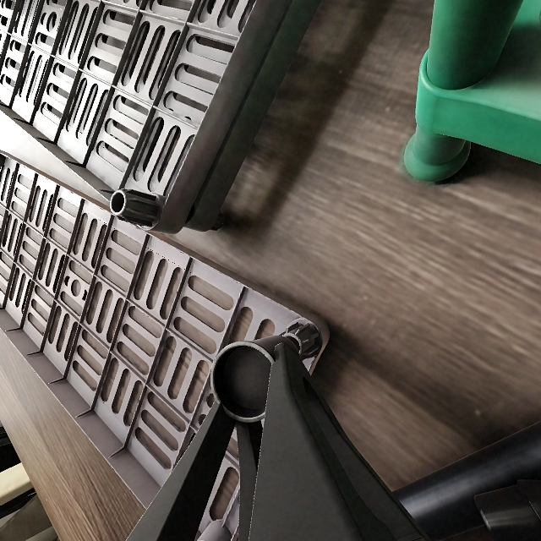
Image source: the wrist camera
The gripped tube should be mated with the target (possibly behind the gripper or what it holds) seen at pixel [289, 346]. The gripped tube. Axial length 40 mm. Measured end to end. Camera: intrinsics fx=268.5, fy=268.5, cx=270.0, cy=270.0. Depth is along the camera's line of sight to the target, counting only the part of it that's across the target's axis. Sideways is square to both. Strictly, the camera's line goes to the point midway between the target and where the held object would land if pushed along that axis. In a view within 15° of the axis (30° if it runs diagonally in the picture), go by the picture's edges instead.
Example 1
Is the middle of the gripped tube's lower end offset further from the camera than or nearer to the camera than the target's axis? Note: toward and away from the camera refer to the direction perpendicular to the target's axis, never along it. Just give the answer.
further
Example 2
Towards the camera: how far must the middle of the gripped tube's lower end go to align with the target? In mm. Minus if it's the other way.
3
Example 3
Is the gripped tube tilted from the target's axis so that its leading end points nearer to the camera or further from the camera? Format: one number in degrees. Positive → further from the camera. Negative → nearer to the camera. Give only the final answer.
8
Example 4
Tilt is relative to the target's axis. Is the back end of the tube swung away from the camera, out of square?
No
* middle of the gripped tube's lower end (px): [278, 358]
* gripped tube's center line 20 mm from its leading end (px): [263, 367]
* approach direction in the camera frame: [0.45, 0.03, 0.89]
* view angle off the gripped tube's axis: 21°
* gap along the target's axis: 11 mm
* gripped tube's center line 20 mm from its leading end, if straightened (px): [258, 370]
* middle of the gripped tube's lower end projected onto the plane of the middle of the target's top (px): [287, 352]
